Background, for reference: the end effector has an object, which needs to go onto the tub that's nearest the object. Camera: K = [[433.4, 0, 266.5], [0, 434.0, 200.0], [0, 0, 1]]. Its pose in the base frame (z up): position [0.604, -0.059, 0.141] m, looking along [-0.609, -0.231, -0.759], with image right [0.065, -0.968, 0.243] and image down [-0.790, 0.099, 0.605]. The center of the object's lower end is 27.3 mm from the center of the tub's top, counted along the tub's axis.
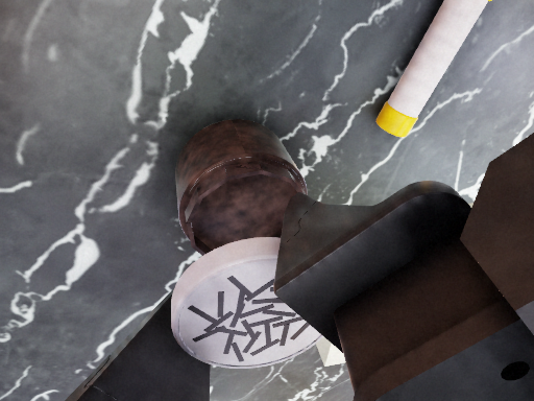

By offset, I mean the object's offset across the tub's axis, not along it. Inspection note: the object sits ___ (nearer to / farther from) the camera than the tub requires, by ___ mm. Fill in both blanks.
Farther from, 3.5 mm
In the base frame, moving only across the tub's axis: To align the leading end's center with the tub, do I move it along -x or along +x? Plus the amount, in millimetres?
+x, 4.7 mm
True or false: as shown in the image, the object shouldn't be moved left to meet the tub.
True
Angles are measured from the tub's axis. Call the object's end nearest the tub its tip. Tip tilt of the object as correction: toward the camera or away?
As correction, the tip should be tilted 2° toward the camera.
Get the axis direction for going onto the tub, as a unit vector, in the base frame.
[0.00, 0.00, -1.00]
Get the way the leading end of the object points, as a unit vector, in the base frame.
[-0.01, -0.08, -1.00]
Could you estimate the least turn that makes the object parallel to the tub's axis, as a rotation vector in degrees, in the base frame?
[5, -1, 0]
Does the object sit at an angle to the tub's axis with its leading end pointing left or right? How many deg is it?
Right, 4 degrees
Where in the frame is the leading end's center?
[254, 297]
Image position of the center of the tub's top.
[249, 223]
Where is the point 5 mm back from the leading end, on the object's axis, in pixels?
[257, 311]
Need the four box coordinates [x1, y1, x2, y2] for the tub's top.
[187, 171, 308, 266]
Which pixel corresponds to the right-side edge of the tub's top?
[309, 204]
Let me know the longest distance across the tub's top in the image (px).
125 px
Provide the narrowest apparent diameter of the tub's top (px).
91 px
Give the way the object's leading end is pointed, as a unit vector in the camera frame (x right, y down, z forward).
[-0.16, -0.60, 0.78]
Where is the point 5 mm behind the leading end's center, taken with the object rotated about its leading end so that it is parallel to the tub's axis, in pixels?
[258, 311]
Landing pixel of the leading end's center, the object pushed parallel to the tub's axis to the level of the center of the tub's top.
[237, 235]
